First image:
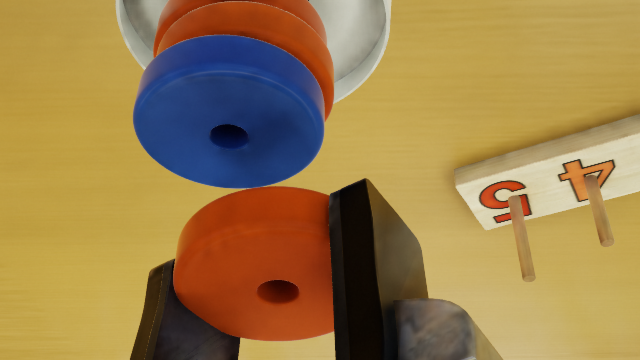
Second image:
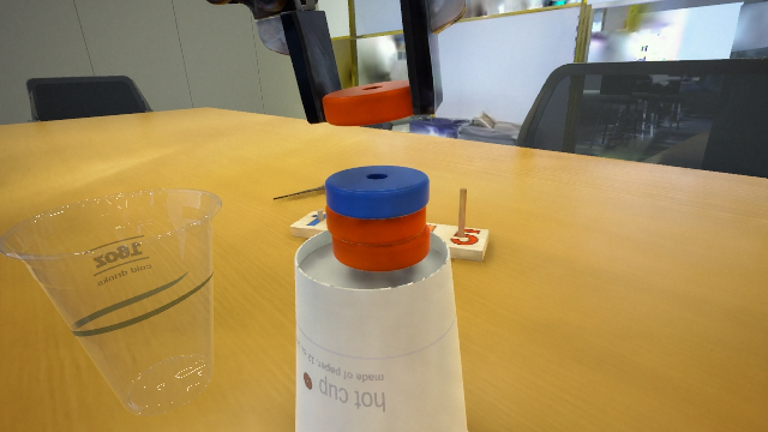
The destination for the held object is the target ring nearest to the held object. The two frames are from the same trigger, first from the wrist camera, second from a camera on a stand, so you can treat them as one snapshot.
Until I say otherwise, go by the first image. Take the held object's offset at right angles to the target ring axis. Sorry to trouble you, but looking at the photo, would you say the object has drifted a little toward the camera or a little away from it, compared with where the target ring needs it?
away

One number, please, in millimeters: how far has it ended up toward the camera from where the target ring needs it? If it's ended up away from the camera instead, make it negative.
-8 mm

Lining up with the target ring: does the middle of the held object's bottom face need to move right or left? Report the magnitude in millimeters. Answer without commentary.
11 mm left

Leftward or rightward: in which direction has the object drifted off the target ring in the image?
Rightward

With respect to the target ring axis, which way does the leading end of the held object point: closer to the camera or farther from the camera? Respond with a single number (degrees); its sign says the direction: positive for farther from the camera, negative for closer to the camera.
7.2
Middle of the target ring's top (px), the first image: (229, 137)
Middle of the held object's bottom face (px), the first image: (278, 248)
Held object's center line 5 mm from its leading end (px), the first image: (278, 270)
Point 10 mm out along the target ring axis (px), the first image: (225, 179)
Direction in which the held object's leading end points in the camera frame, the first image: [-0.03, -0.73, 0.68]
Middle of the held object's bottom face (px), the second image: (376, 115)
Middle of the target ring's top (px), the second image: (376, 176)
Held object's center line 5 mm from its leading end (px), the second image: (374, 101)
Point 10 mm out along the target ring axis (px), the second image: (375, 148)
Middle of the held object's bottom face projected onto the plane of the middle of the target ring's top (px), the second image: (378, 167)
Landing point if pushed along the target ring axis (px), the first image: (282, 165)

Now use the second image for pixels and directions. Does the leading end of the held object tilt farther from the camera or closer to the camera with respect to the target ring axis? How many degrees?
3.0° farther

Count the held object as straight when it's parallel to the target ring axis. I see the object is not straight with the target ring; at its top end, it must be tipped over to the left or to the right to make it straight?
It must be tipped to the right.

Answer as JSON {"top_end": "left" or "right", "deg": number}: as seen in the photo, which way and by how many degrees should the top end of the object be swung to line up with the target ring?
{"top_end": "right", "deg": 6.6}

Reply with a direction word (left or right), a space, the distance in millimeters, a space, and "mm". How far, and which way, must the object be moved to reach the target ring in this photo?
left 1 mm

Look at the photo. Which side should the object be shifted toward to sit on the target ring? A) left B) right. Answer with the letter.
A
